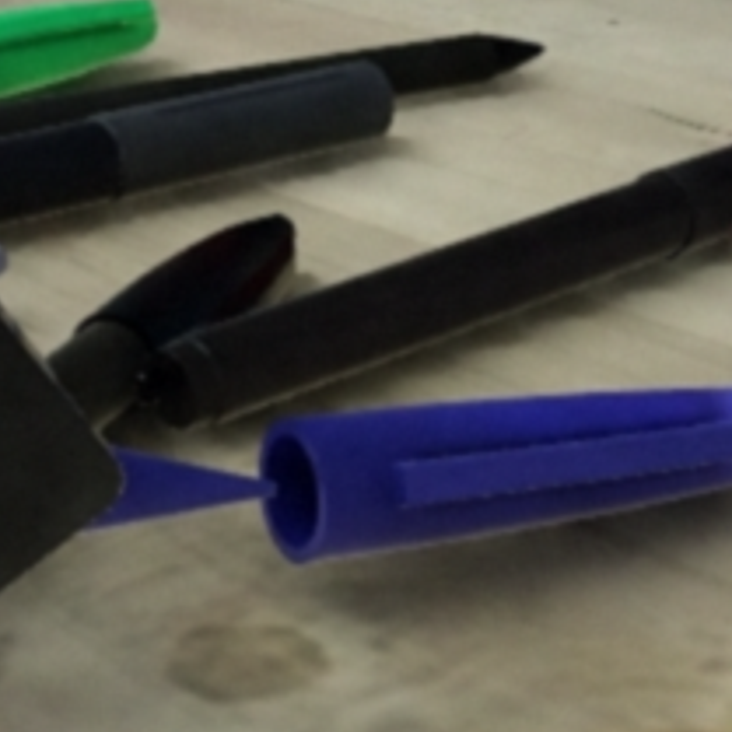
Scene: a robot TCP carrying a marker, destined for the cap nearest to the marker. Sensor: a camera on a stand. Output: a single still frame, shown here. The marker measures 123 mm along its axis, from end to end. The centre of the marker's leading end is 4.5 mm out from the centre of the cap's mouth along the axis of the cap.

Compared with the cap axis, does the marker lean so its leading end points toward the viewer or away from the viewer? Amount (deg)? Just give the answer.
4.0 degrees toward
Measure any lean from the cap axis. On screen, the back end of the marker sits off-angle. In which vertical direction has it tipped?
Up
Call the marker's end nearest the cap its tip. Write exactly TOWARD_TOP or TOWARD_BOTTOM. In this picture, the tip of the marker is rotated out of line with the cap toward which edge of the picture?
TOWARD_BOTTOM
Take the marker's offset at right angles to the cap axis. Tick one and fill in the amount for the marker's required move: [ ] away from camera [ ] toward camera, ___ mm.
Away from camera, 6.4 mm
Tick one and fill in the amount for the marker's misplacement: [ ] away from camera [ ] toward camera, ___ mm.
Toward camera, 6.4 mm
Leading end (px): (275, 489)
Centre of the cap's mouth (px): (291, 492)
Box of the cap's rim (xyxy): [264, 433, 319, 549]
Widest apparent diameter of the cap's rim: 116 px
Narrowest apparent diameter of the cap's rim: 52 px
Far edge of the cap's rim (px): (266, 495)
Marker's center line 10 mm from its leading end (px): (150, 487)
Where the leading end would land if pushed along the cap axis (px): (327, 482)
